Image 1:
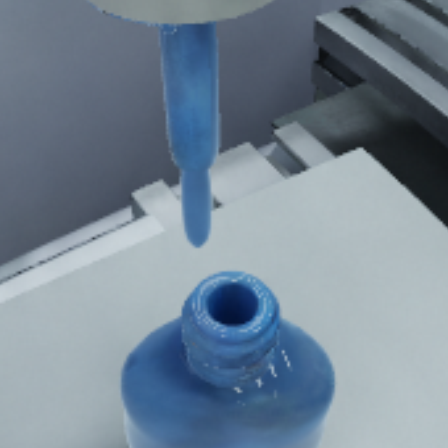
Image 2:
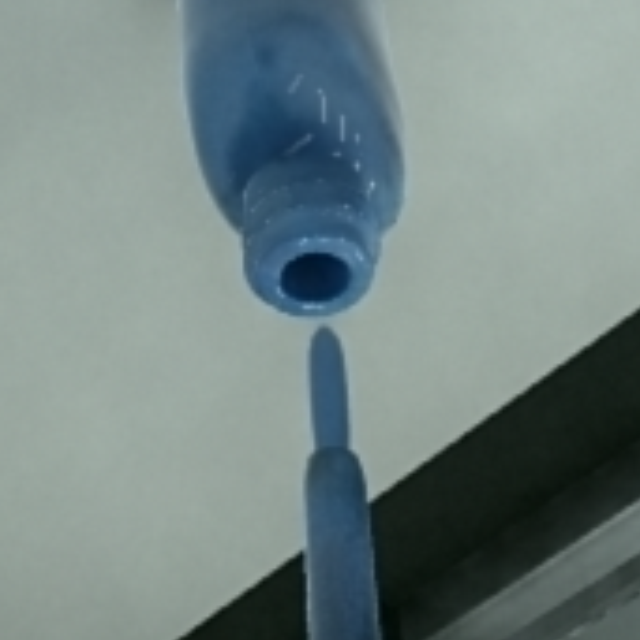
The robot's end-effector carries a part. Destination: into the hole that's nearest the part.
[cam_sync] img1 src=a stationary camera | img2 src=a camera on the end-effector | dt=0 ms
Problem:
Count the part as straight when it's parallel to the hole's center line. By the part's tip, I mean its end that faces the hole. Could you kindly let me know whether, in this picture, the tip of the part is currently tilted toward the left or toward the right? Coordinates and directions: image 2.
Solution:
The tip is tilted toward the right.
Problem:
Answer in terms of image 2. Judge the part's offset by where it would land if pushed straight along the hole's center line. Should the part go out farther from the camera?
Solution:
Yes
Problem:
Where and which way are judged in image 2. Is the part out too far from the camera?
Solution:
No
